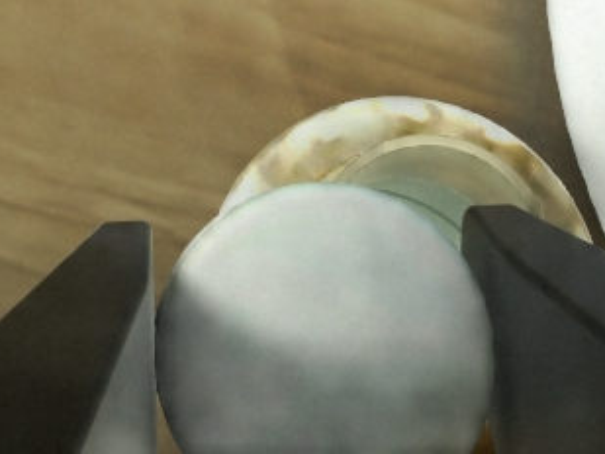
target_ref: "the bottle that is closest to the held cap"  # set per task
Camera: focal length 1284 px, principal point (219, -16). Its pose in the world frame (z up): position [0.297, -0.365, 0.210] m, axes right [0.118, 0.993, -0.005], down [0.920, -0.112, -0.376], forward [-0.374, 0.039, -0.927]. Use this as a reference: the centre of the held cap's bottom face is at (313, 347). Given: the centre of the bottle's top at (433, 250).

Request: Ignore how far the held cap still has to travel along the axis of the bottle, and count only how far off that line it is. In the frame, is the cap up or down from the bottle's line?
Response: It's down from the line in the frame.
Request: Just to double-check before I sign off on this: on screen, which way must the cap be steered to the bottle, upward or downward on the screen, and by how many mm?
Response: Upward, 8.9 mm
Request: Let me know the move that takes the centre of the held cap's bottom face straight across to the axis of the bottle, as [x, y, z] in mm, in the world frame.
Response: [-7.5, 12.3, 0.0]
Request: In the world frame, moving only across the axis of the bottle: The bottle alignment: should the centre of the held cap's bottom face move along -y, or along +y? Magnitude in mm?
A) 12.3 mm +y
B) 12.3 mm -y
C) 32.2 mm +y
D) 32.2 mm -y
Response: A
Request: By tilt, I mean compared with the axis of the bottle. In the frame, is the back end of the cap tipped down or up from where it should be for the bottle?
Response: down
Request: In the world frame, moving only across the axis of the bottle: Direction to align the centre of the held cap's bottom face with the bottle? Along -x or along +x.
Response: -x
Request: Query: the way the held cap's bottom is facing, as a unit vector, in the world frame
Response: [-0.17, 0.00, -0.99]
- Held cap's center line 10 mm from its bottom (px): (324, 355)
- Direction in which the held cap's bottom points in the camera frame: [-0.02, 0.21, 0.98]
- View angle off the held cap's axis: 6°
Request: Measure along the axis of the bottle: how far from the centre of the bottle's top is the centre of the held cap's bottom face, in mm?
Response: Hard to tell when looking along the axis: roughly 0 to 7 mm. A side view would help.
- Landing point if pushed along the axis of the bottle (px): (310, 352)
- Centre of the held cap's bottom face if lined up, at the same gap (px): (439, 242)
